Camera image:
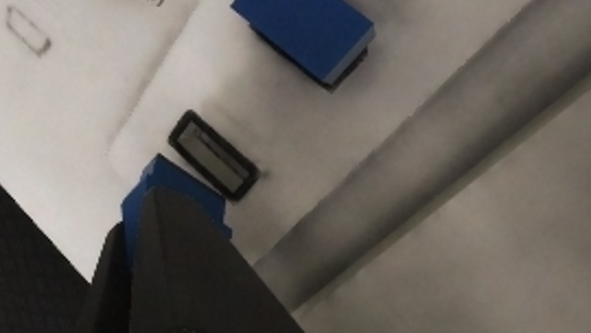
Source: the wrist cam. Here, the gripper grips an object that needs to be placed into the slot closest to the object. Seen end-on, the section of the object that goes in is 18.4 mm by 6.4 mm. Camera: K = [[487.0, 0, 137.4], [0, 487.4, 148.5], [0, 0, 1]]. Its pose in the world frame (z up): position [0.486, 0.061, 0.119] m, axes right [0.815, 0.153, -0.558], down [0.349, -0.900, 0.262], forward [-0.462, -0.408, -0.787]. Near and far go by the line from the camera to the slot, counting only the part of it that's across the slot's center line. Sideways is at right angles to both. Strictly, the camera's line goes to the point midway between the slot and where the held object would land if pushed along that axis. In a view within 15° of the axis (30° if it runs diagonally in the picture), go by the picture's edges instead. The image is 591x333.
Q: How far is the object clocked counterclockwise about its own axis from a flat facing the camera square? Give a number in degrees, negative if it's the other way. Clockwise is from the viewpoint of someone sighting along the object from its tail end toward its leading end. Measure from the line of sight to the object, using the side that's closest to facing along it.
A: -26

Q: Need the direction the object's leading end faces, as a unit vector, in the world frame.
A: [-0.39, 0.21, -0.90]

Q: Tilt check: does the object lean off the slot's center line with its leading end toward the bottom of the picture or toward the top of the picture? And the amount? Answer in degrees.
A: 26° up

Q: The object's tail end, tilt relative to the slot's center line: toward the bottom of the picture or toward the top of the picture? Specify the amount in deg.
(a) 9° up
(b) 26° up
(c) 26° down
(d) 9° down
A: c

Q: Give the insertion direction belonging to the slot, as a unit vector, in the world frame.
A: [0.00, 0.00, -1.00]

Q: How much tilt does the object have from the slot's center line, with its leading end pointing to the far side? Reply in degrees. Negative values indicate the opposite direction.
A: 5

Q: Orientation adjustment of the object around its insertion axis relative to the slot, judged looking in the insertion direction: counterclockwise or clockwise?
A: counterclockwise

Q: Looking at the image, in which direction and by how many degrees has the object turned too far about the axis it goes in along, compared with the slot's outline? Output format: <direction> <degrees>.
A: clockwise 6

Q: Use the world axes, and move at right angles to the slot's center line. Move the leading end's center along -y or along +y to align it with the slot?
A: +y

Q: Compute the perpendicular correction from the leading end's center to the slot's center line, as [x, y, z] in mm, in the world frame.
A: [-1.4, 1.4, 0.0]
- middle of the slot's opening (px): (211, 157)
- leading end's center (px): (184, 184)
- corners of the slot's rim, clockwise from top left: (190, 119), (250, 173), (232, 194), (175, 141)
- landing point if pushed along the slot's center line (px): (215, 164)
